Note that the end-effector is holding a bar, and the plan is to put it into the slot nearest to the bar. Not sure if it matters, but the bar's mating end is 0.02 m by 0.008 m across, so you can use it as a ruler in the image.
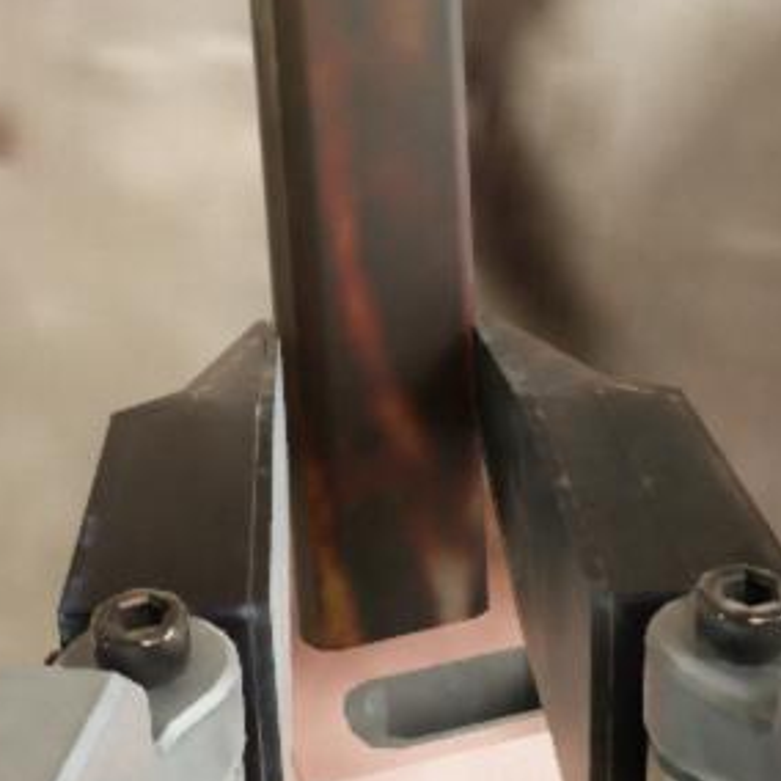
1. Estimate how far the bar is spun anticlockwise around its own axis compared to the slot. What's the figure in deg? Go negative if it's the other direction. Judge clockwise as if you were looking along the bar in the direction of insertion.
6
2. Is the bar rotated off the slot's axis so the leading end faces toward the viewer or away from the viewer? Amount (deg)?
5° toward
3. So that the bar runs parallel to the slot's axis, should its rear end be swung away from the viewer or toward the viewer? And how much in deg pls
5° toward
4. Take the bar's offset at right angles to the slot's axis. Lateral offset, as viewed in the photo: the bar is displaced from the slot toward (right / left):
Left
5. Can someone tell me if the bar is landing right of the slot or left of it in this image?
It's landing left of it.
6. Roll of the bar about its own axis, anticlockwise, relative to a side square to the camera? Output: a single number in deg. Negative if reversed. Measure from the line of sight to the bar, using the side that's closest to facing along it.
21
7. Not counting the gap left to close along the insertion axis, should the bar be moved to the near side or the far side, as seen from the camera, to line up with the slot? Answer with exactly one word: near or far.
near
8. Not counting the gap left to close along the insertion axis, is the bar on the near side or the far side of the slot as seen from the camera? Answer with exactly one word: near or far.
far
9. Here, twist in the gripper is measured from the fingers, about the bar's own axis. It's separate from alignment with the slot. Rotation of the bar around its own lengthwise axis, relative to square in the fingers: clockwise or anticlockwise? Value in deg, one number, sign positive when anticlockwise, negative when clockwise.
19
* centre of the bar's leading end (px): [393, 616]
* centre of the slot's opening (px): [471, 693]
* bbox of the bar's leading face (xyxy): [297, 583, 488, 652]
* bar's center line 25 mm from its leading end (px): [379, 380]
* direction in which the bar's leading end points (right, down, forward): [0.07, 0.98, 0.20]
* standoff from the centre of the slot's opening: 4.5 mm
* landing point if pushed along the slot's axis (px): [395, 654]
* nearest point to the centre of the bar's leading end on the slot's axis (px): [470, 653]
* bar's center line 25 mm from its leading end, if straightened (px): [380, 390]
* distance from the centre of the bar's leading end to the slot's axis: 9.7 mm
